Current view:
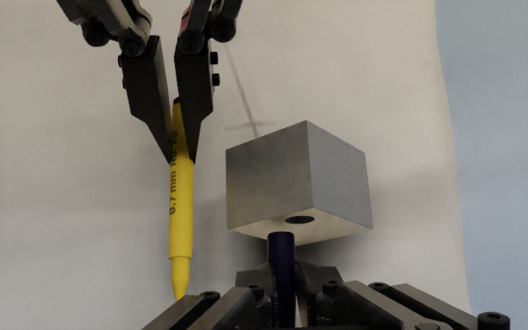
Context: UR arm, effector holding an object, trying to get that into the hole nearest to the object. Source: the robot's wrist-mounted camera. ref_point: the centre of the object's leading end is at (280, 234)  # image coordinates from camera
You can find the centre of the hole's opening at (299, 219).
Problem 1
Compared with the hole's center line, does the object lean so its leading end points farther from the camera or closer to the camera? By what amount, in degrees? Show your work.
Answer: If it were straight, the object would be seen about 76° from end-on
It's seen about 77° from end-on
Its tail end leans 77 - 76 = 1° farther from the camera, so its leading end points closer to the camera
Final answer: Closer, 1°
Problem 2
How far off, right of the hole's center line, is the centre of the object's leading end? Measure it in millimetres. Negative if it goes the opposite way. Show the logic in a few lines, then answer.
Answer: Leading end at (280, 234), hole at (299, 219)
Gap along the axis ≈ 4.9 mm
Pushed straight in, it lands at (279, 222)
Its miss has a component of 20.0 px left
Scale that way ≈ 2.45 px/mm
Offset = 20.0 / 2.45 = 8.2 mm
Final answer: -8.2
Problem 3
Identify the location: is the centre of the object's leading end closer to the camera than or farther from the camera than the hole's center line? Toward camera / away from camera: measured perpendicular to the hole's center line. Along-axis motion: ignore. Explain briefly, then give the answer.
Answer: Leading end at (280, 234), hole at (299, 219)
Gap along the axis ≈ 4.9 mm
Pushed straight in, it lands at (279, 222)
Its miss has a component of 1.6 px farther from the camera
Scale that way ≈ 0.66 px/mm
Offset = 1.6 / 0.66 = 2.4 mm
Final answer: Farther
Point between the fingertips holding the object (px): (281, 267)
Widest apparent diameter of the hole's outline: 30 px
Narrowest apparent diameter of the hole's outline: 8 px
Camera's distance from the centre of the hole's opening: 22.8 cm
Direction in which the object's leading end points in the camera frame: [-0.03, -0.94, 0.35]
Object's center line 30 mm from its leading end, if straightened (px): (284, 309)
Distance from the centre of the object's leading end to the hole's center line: 8.5 mm
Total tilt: 1°
